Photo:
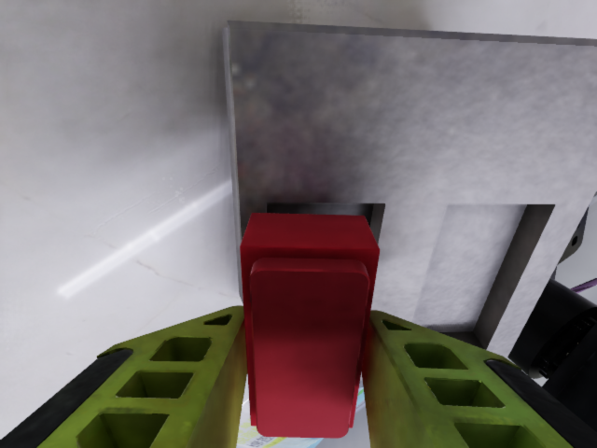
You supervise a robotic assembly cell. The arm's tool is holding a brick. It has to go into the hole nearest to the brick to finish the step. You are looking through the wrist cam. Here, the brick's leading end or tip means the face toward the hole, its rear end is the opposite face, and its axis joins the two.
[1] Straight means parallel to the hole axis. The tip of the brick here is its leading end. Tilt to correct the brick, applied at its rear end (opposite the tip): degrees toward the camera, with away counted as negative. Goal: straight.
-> -5°
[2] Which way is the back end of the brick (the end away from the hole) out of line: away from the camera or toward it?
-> Toward it
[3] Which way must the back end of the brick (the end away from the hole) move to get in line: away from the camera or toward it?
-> Away from the camera
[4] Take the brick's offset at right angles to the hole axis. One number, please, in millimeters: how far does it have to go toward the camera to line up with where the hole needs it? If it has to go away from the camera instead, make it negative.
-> -3 mm
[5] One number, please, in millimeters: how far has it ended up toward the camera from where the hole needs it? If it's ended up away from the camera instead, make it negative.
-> +3 mm
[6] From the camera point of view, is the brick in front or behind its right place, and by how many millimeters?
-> In front, 3 mm
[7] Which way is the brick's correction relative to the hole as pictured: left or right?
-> Right
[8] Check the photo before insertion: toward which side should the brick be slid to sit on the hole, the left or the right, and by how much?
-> The right, 5 mm
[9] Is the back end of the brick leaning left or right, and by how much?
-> Left, 4°
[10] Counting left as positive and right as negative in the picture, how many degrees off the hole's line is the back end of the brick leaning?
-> 4°
